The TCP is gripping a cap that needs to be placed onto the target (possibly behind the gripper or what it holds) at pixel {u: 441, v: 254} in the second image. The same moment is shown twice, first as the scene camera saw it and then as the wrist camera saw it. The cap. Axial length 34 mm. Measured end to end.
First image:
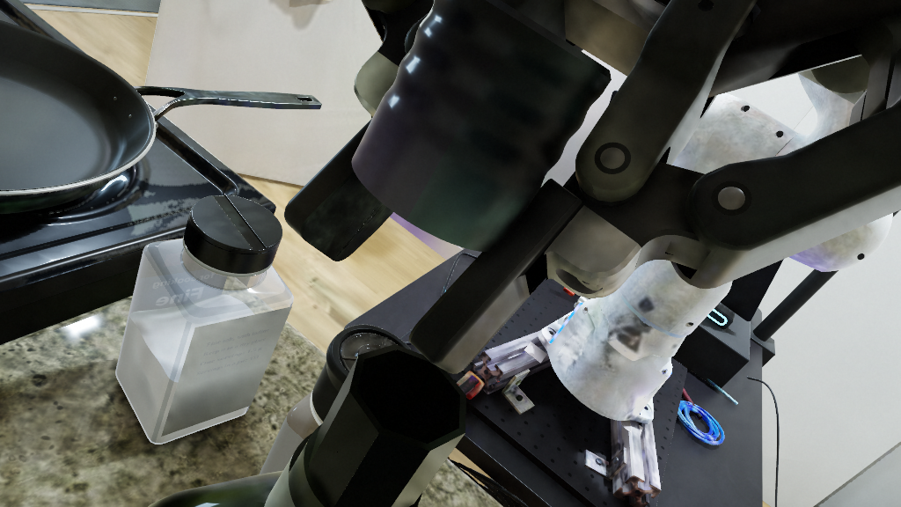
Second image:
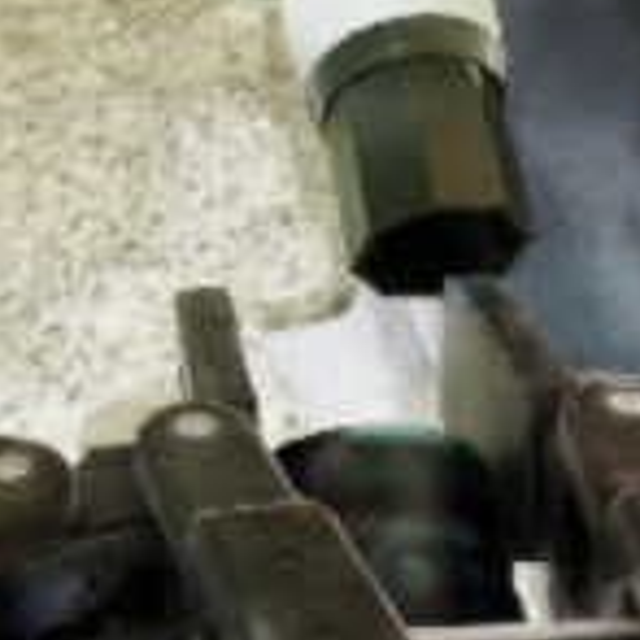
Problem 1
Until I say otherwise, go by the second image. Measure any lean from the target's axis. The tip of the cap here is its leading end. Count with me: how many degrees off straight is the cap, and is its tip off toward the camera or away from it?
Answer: 8 degrees, away from the camera.

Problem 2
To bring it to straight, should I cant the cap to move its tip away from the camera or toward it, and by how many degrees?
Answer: Tip toward the camera, 8°

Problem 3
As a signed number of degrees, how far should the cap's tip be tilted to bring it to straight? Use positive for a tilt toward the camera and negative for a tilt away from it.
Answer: +8°

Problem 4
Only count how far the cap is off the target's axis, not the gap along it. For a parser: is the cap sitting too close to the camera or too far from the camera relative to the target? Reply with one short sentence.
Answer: It is too close to the camera.

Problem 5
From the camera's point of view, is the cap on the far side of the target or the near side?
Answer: The near side

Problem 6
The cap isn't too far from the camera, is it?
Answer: No, it isn't.

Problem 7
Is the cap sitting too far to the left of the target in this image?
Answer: Yes
